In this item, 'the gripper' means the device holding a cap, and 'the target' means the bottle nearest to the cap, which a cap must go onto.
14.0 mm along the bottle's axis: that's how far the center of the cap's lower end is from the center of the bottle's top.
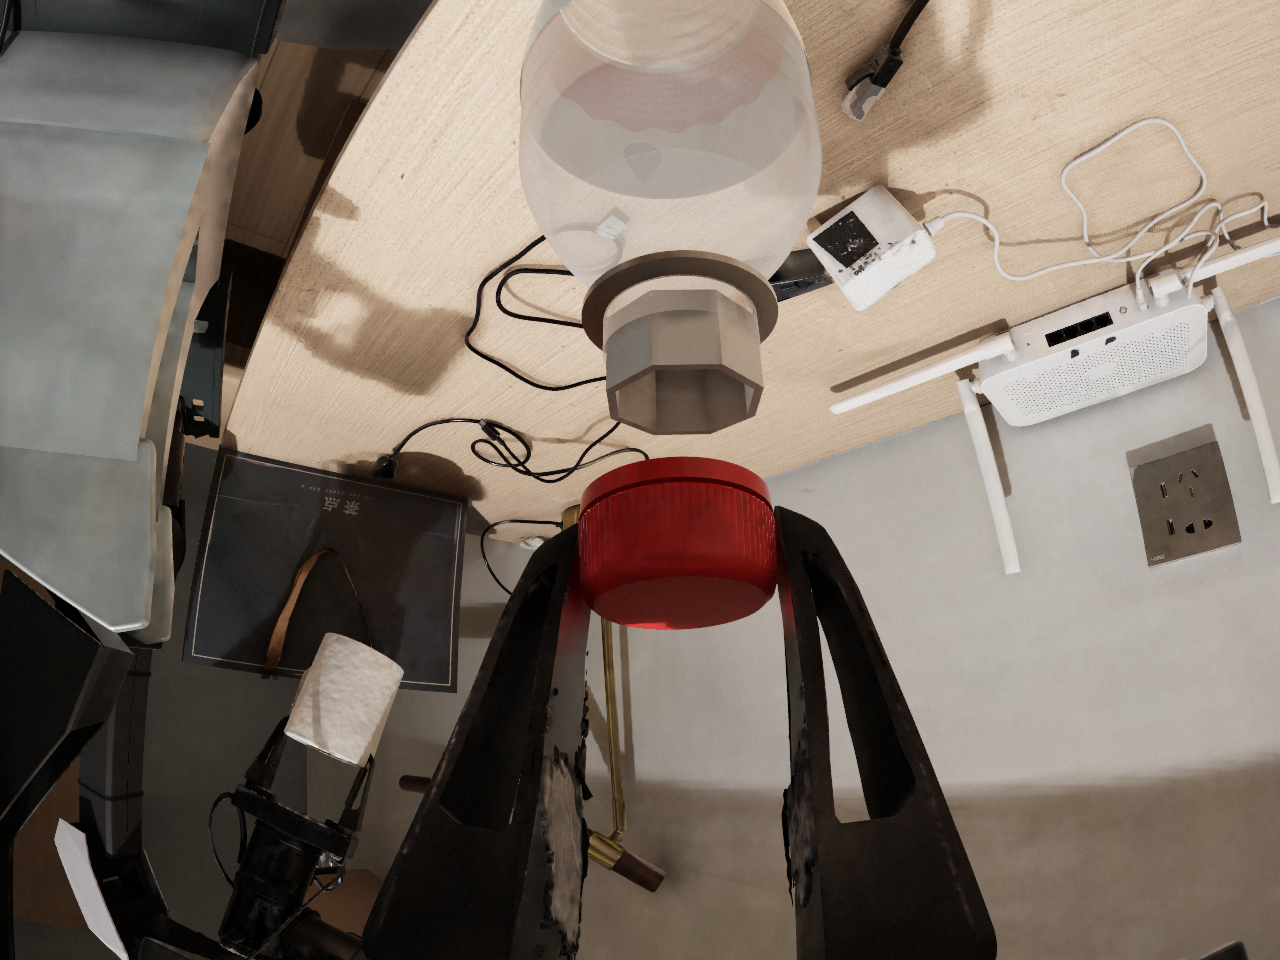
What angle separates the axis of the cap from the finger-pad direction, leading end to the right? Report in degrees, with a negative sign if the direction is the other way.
-1

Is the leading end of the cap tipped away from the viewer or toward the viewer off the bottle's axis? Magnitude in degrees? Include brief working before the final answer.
Leading end at (675, 505)
10 mm back along its center line: (678, 563)
If it were straight, that would be at (677, 566)
The difference has a component of 2.2 px toward the viewer
At about 1.36 px/mm, that's 2.2 / 1.36 = 1.6 mm
Its rear end leans asin(1.6 / 10) = 9° that way, so its leading end points away from the viewer
Answer: 9° away

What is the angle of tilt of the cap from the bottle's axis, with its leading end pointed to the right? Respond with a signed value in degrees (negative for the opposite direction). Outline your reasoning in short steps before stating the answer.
Leading end at (675, 505)
10 mm back along its center line: (678, 563)
If it were straight, that would be at (677, 566)
The difference has a component of 1.0 px to the right
At about 6.42 px/mm, that's 1.0 / 6.42 = 0.2 mm
Its rear end leans asin(0.2 / 10) = 1° that way, so its leading end points to the left
Answer: -1

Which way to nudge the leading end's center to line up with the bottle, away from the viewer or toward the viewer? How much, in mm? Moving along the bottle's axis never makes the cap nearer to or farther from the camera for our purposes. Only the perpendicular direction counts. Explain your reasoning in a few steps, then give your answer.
Leading end at (675, 505), bottle at (684, 403)
Gap along the axis ≈ 14.0 mm
Pushed straight on, it lands at (672, 427)
Its miss has a component of 22.6 px away from the viewer
Scale that way ≈ 2.66 px/mm
Offset = 22.6 / 2.66 = 8.5 mm
Answer: 8.5 mm toward
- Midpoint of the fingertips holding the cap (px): (679, 543)
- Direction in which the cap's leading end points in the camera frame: [-0.02, -0.87, 0.49]
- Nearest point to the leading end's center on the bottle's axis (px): (688, 488)
